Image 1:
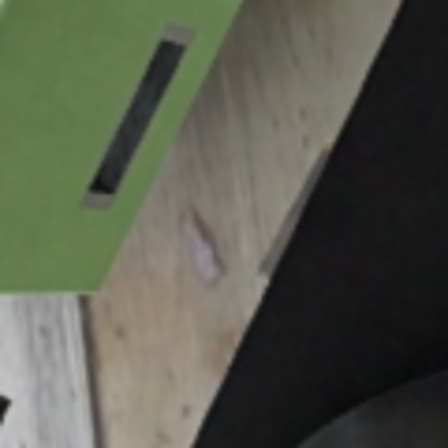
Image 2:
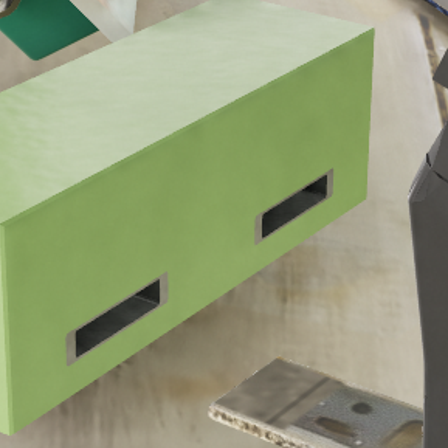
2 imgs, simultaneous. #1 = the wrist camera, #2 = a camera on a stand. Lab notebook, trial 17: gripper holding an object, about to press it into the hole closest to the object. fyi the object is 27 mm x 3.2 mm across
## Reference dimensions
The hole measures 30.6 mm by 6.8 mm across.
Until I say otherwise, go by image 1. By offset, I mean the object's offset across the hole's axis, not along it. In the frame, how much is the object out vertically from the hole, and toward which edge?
3.0 mm, toward the top edge

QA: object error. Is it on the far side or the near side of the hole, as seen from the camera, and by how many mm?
Far side, 6.2 mm

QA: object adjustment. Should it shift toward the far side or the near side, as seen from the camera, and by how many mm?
Near side, 6.2 mm

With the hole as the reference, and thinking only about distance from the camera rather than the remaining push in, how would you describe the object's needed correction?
Closer to the camera
